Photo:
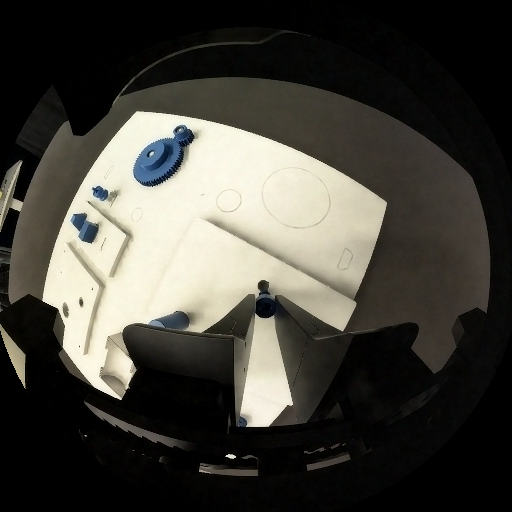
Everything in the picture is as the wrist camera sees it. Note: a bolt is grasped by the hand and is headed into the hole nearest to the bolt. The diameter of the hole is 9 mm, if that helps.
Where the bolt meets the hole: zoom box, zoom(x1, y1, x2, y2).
zoom(220, 240, 320, 340)
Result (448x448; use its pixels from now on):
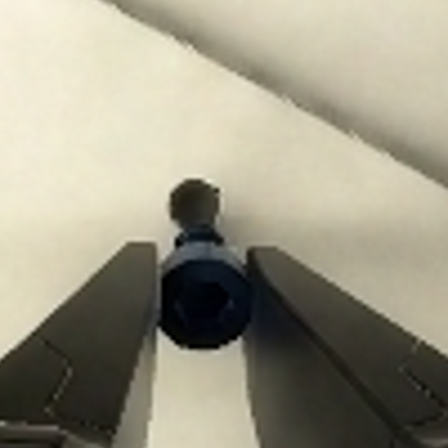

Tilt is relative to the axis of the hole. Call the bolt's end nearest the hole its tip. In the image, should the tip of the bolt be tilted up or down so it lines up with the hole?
down

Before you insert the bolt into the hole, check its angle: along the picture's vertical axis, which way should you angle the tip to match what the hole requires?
Down

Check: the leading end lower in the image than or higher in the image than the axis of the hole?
lower

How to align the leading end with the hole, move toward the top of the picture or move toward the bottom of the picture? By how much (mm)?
7 mm up
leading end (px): (198, 247)
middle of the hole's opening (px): (195, 205)
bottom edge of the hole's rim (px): (195, 232)
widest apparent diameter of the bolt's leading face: 52 px
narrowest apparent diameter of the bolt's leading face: 49 px
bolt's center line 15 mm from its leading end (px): (201, 275)
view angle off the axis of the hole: 2°
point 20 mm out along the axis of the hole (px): (196, 209)

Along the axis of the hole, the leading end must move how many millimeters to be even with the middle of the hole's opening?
Can't tell exactly from nearly end-on: probably 0 to 14 mm. A look from the side would settle it.
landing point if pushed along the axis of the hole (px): (198, 245)
